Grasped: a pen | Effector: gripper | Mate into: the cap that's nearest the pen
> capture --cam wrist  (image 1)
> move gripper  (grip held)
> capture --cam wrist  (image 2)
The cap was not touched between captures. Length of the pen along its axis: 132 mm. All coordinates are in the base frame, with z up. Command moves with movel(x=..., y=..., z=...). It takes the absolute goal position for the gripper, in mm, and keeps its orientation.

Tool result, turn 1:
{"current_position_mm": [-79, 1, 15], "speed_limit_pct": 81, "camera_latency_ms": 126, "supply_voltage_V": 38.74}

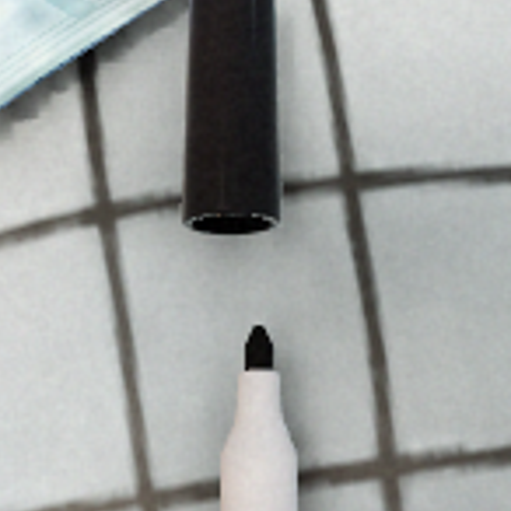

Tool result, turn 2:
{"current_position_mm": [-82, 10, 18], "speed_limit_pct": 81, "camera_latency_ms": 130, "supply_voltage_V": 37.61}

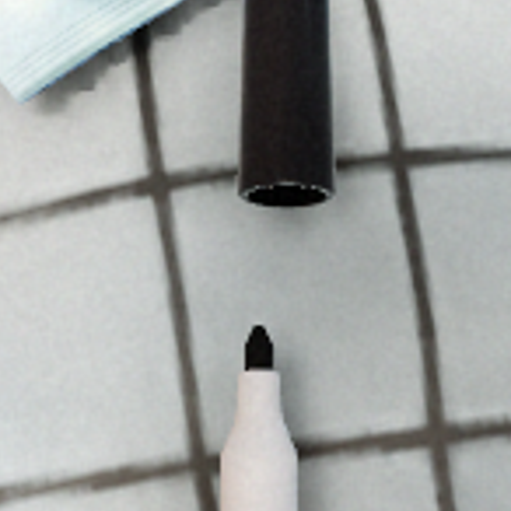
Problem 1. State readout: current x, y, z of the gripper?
[-82, 10, 18]
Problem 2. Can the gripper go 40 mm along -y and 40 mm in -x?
movel(x=-122, y=-30, z=18)
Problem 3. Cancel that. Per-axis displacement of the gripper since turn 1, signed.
[-3, 9, 3]
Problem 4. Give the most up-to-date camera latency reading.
130 ms
